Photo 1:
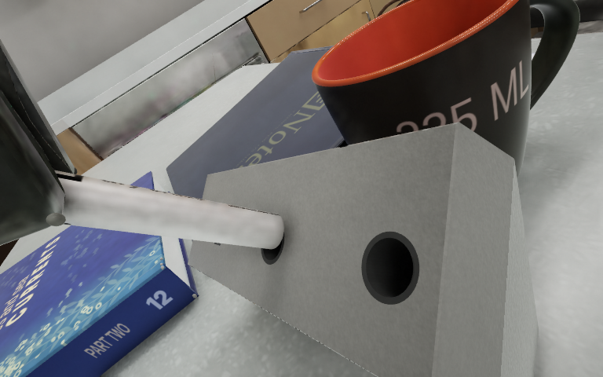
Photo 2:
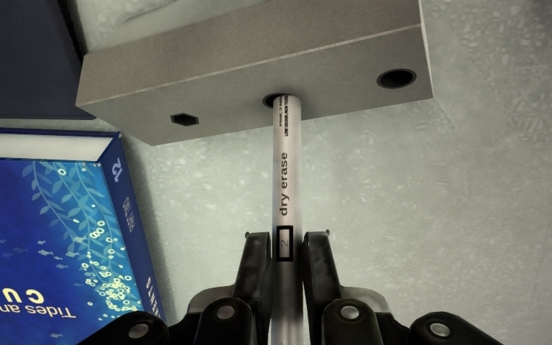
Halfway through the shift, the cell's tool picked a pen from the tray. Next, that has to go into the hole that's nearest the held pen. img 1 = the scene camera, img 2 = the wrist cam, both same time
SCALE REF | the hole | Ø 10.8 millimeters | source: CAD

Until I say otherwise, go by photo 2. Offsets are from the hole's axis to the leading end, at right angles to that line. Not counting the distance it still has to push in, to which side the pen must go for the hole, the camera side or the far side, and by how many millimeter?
To the far side, 4.6 mm.

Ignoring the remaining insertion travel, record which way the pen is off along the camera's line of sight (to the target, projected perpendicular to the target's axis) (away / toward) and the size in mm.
Toward, 4.6 mm

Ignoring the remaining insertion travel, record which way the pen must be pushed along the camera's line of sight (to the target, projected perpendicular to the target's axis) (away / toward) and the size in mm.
Away, 4.6 mm

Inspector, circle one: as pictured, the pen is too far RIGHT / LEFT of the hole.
Right

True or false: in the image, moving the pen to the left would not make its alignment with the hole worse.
True

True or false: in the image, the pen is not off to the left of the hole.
True
